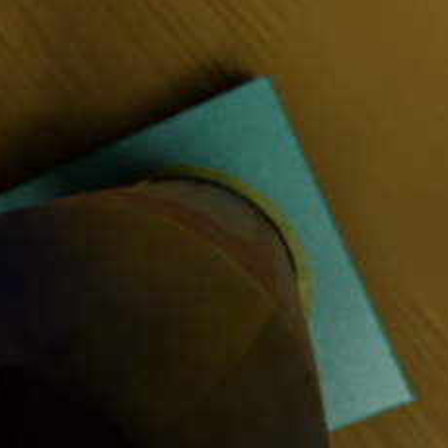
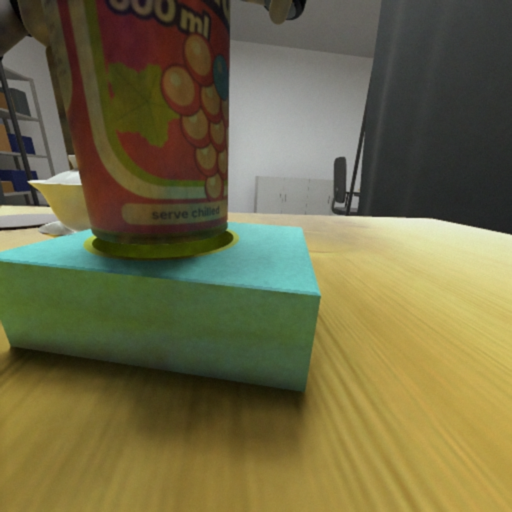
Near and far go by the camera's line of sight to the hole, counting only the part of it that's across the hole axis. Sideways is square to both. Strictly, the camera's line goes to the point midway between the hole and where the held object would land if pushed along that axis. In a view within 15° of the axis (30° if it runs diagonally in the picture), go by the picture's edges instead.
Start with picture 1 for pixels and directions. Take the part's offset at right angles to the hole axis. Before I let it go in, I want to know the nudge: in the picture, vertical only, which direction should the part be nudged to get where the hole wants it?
Down
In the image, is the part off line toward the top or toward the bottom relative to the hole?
Toward the top
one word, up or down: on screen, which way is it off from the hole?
up
